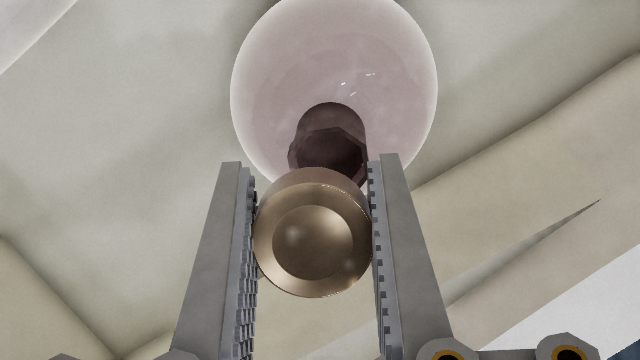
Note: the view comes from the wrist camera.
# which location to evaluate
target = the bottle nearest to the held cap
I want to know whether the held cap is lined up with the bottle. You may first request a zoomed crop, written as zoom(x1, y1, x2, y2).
zoom(220, 70, 430, 280)
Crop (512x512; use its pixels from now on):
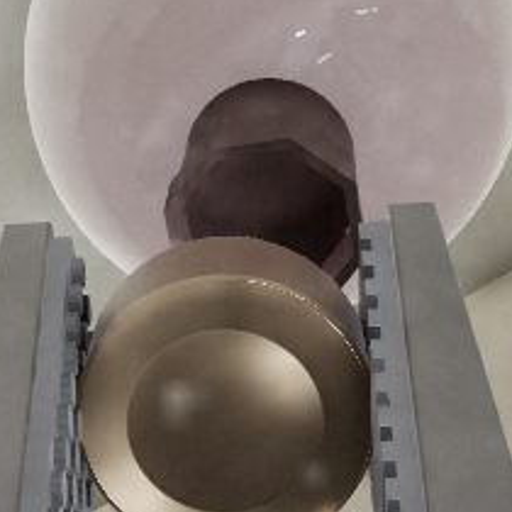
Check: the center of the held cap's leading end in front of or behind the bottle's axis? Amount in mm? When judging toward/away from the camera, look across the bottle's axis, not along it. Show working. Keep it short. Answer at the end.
Leading end at x=229, y=369, bottle at x=265, y=234
Gap along the axis ≈ 22.4 mm
Pushed straight on, it lands at x=237, y=284
Its miss has a component of 51.6 px away from the viewer
Scale that way ≈ 7.96 px/mm
Offset = 51.6 / 7.96 = 6.5 mm
Final answer: 6.5 mm behind
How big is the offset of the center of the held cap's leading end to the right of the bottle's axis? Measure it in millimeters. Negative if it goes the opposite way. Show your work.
Leading end at x=229, y=369, bottle at x=265, y=234
Gap along the axis ≈ 22.4 mm
Pushed straight on, it lands at x=237, y=284
Its miss has a component of 23.4 px to the left
Scale that way ≈ 8.62 px/mm
Offset = 23.4 / 8.62 = 2.7 mm
Final answer: -2.7
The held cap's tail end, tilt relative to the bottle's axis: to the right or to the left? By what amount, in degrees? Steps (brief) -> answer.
Leading end at x=229, y=369
10 mm back along its center line: x=227, y=404
If it were straight, that would be at x=224, y=414
The difference has a component of 1.8 px to the right
At about 10.18 px/mm, that's 1.8 / 10.18 = 0.2 mm
Its tail end leans asin(0.2 / 10) = 1° that way, so its leading end points to the left
Final answer: 1 degree right
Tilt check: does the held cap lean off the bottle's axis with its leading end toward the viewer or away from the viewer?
Away
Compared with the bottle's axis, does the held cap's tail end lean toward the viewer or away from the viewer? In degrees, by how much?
6 degrees toward
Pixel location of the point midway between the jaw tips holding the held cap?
x=225, y=317
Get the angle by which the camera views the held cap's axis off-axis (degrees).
21
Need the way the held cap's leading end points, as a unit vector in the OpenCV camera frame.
[0.01, -0.29, 0.96]
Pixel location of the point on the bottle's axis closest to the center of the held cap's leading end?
x=259, y=314
